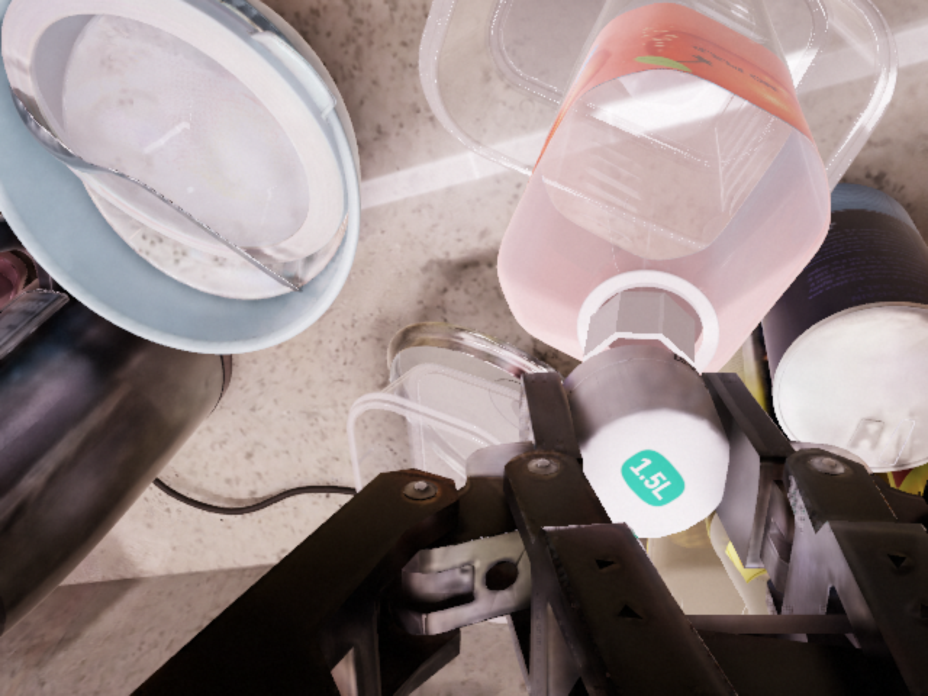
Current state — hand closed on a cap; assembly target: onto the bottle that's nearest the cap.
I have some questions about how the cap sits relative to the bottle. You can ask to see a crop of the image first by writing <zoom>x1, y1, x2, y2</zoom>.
<zoom>500, 270, 750, 520</zoom>
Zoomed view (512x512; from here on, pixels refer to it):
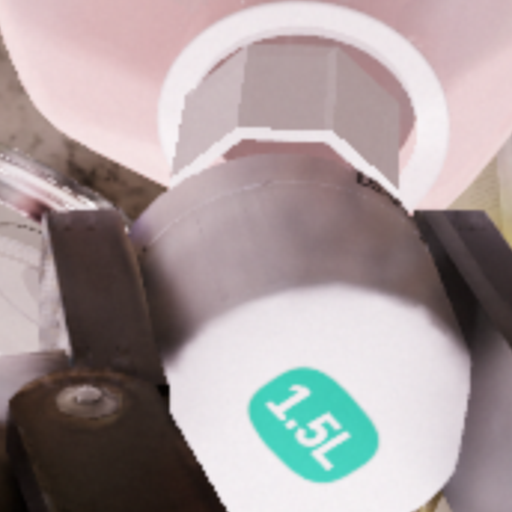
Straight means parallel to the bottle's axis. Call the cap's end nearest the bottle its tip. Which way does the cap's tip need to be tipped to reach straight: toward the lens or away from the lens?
Toward the lens, by 5.0°.
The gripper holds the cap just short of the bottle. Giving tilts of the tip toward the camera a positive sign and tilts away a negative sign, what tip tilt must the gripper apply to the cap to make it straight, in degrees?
+5.0°
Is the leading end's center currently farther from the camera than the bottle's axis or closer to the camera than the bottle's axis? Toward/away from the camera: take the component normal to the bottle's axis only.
Closer
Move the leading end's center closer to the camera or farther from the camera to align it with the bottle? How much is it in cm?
0.3 cm farther
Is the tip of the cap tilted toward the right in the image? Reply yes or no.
no
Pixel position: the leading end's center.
[267, 289]
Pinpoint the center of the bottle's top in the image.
[281, 223]
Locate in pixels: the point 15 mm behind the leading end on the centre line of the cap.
[297, 377]
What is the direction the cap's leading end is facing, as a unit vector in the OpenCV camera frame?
[0.00, -0.47, 0.88]
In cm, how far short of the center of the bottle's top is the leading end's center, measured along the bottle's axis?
1.5 cm
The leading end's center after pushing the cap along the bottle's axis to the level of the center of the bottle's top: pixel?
[276, 202]
